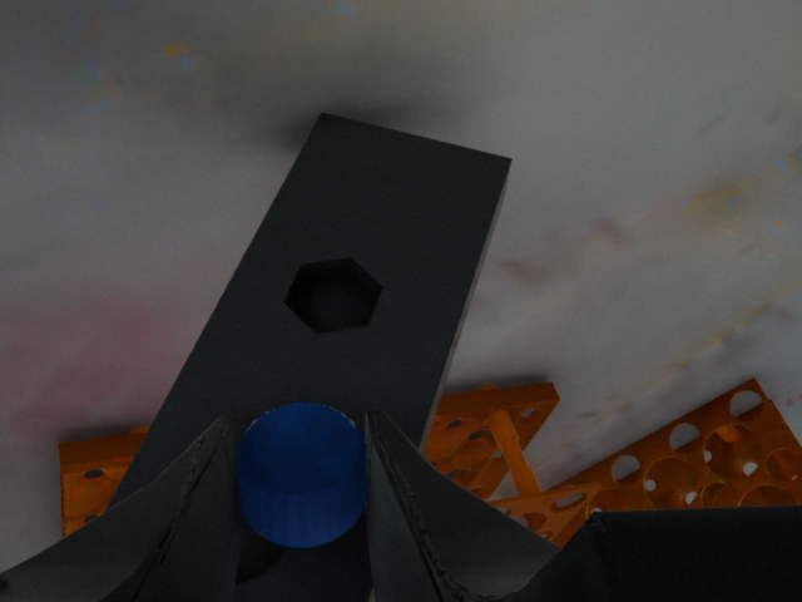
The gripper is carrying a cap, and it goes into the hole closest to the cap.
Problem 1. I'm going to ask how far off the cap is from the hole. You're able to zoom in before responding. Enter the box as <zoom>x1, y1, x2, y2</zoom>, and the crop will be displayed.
<zoom>190, 172, 620, 602</zoom>
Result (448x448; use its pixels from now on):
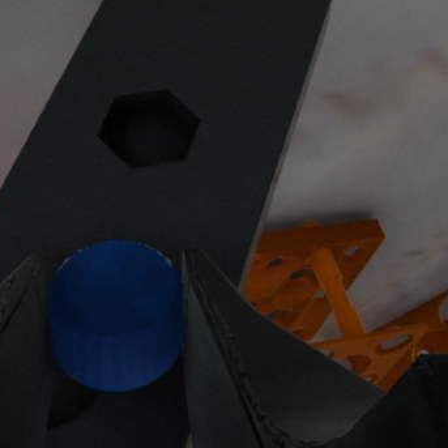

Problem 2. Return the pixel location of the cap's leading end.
[118, 333]

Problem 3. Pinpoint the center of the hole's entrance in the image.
[43, 366]

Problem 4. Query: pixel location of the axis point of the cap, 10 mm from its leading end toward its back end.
[115, 295]

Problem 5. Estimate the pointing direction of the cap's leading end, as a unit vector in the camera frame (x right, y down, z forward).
[-0.03, 0.74, 0.67]

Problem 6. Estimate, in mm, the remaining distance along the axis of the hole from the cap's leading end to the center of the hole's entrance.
22.9 mm

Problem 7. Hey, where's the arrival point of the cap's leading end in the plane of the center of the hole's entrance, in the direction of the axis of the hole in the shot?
[123, 386]

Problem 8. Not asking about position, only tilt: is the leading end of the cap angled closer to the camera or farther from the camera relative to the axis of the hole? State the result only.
closer

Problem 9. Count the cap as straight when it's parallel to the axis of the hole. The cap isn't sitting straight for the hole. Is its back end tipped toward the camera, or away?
Away

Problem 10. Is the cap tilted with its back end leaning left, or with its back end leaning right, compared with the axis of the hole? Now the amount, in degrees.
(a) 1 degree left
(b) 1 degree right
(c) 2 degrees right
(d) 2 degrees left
c

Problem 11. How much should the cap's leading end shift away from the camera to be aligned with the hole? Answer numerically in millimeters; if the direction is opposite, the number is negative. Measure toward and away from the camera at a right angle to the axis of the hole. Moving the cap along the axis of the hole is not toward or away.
7.4

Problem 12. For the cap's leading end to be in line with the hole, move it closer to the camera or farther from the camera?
farther

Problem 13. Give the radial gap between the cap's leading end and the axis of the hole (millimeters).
15.6
